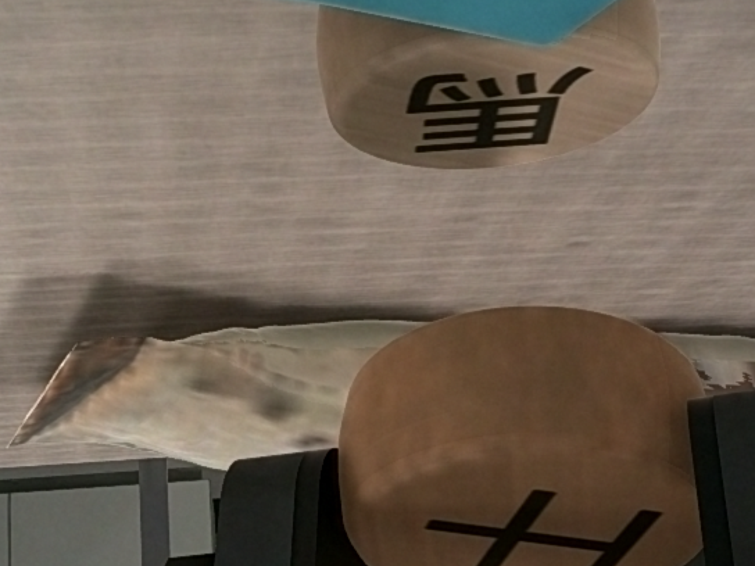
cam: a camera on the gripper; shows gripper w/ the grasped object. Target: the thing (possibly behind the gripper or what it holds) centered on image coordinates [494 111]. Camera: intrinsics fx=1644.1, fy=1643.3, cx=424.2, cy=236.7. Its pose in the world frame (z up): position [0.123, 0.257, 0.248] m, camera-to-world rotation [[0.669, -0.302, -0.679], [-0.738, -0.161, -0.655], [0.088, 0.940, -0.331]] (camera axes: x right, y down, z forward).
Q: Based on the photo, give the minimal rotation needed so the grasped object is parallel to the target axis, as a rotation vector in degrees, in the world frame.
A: [15, -9, 0]
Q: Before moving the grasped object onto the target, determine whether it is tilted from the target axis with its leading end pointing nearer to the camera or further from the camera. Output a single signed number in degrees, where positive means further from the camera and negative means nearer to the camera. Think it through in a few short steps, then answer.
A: If it were straight, the grasped object would be seen about 77° from end-on
It's seen about 60° from end-on
Its rear end leans 77 - 60 = 17° nearer to the camera, so its leading end points further from the camera
So: 17
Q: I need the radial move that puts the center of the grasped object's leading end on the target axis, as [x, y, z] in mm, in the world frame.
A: [0.1, -0.2, 0.0]
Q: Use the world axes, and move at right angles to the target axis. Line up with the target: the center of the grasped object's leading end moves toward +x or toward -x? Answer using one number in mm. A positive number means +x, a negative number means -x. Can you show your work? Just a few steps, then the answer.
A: Move to the right ≈ 0.2 mm, along [0.73, -0.68, 0.00]
Move further from the camera ≈ 0.1 mm, along [-0.68, -0.73, 0.00]
x: 0.2 × 0.73 + 0.1 × -0.68 = 0.1 mm
So: 0.1
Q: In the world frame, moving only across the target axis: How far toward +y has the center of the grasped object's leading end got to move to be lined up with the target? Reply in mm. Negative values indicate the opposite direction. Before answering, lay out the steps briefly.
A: Move to the right ≈ 0.2 mm, along [0.73, -0.68, 0.00]
Move further from the camera ≈ 0.1 mm, along [-0.68, -0.73, 0.00]
y: 0.2 × -0.68 + 0.1 × -0.73 = -0.2 mm
So: -0.2
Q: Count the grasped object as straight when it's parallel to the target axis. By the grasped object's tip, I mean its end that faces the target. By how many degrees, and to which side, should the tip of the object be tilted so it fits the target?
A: 3° to the left
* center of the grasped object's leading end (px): (523, 396)
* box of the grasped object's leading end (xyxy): [346, 297, 702, 479]
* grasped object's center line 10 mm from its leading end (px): (529, 529)
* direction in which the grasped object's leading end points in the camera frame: [0.00, -0.81, 0.59]
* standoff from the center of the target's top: 21.5 mm
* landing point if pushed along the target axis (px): (492, 110)
